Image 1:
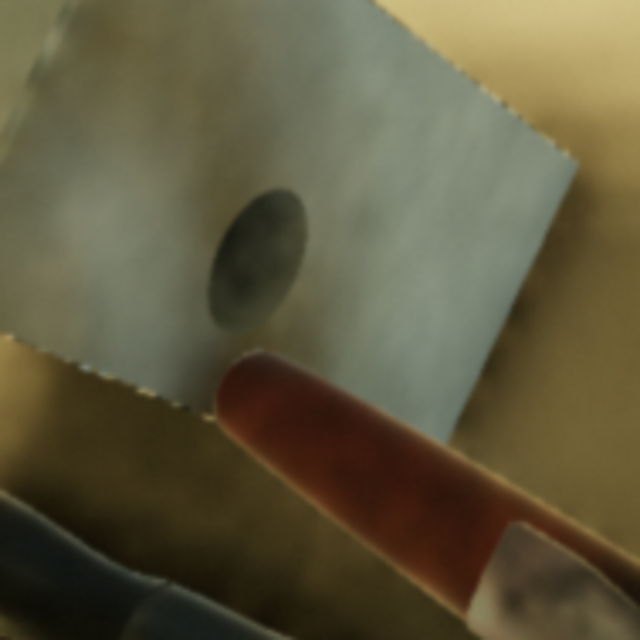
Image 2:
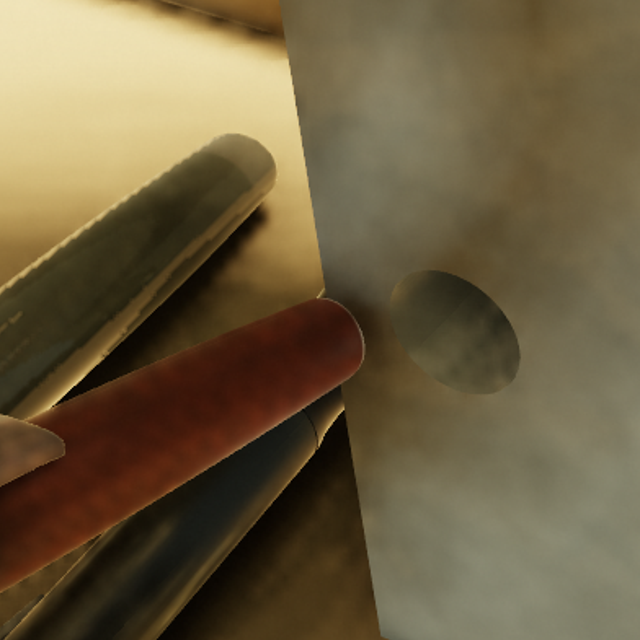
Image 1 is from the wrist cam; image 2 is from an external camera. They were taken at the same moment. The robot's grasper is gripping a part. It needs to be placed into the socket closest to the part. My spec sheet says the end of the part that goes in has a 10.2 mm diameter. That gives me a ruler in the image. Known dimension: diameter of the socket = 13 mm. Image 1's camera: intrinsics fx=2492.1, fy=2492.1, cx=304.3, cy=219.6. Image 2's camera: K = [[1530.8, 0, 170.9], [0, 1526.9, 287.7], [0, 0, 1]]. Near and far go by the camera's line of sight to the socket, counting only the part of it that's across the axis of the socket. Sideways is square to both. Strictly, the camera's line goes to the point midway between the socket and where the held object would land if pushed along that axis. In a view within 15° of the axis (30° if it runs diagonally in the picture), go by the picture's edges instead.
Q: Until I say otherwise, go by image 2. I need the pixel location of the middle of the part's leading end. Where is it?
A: [334, 336]
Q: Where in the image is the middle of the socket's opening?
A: [453, 333]
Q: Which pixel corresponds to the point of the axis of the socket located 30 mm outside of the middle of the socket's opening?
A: [246, 551]
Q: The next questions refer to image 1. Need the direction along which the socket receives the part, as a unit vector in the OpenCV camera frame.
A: [-0.78, -0.35, 0.52]
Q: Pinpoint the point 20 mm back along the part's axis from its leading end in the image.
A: [404, 494]
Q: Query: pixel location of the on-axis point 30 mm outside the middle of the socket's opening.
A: [558, 400]
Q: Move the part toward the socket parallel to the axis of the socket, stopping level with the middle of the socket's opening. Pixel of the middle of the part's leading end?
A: [211, 372]
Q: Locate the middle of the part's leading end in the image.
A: [247, 390]
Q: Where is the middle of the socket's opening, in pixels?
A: [258, 262]
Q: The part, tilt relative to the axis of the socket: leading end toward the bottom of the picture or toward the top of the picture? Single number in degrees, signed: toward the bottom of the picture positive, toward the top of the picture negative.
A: -5
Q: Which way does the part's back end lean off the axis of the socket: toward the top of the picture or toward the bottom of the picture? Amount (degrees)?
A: down, 5°
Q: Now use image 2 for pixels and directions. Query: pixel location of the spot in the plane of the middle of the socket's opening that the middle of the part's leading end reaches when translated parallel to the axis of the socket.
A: [358, 312]
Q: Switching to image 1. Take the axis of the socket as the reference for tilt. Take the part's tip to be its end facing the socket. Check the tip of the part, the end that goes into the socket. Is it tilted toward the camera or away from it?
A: Away from it
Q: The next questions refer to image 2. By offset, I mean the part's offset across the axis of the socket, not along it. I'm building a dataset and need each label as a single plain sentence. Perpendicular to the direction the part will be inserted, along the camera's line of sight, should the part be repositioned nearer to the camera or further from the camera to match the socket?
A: It should be repositioned nearer to the camera.
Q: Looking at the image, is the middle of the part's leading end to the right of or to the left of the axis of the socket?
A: left
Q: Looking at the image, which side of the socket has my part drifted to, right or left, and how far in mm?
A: Left, 7 mm
